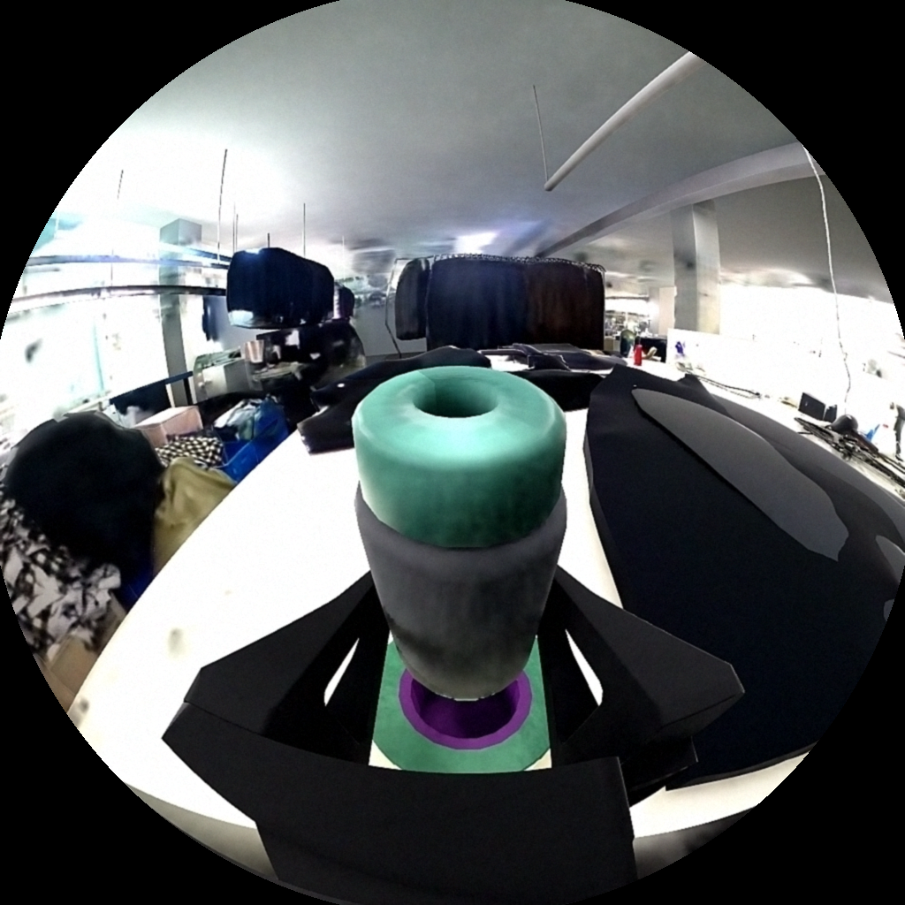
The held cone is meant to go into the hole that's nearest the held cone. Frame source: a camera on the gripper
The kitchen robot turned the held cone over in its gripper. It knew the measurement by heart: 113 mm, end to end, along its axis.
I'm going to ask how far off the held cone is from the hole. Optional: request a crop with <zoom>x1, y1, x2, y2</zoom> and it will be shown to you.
<zoom>220, 200, 750, 730</zoom>
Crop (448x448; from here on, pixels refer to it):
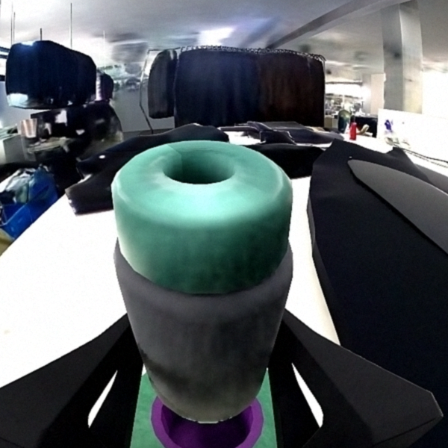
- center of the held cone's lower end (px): (205, 378)
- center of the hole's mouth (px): (206, 414)
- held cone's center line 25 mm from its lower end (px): (205, 358)
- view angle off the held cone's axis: 21°
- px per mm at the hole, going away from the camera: 1.4
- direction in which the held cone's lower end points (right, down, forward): [0.03, 0.83, 0.55]
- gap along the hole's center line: 34.2 mm
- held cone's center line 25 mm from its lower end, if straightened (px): (204, 349)
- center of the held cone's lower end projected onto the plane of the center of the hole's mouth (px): (206, 407)
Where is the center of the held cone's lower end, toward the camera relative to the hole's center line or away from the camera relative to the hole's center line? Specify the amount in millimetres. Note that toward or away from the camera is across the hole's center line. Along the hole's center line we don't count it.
5.3 mm away
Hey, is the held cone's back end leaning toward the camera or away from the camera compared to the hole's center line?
toward
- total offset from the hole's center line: 5.3 mm
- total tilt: 11°
